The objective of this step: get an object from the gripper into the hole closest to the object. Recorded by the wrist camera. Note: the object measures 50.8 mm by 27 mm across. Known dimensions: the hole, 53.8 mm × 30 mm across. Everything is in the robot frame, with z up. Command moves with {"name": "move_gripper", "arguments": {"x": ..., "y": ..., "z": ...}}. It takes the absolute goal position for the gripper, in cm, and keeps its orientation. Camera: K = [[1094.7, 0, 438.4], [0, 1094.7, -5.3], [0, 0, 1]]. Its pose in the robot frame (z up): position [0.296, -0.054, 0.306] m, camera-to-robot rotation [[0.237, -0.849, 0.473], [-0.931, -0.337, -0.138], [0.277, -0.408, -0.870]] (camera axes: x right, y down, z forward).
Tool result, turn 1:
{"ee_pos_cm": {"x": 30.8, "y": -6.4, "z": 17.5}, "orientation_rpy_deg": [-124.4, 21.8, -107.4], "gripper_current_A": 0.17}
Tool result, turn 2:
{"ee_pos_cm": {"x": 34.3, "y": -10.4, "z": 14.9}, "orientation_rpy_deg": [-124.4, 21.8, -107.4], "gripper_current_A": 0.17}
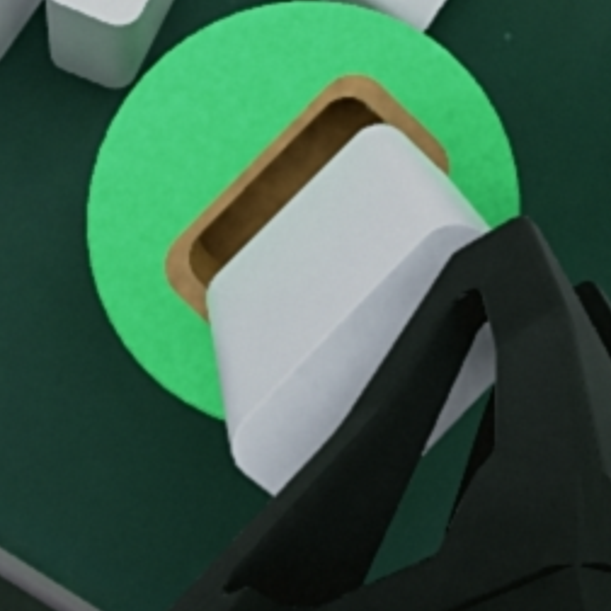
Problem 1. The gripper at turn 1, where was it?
{"x": 30.8, "y": -6.4, "z": 17.5}
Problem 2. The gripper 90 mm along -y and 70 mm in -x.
{"name": "move_gripper", "arguments": {"x": 27.3, "y": -19.4, "z": 14.9}}
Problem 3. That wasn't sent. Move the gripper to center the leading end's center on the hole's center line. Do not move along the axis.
{"name": "move_gripper", "arguments": {"x": 34.3, "y": -10.0, "z": 14.9}}
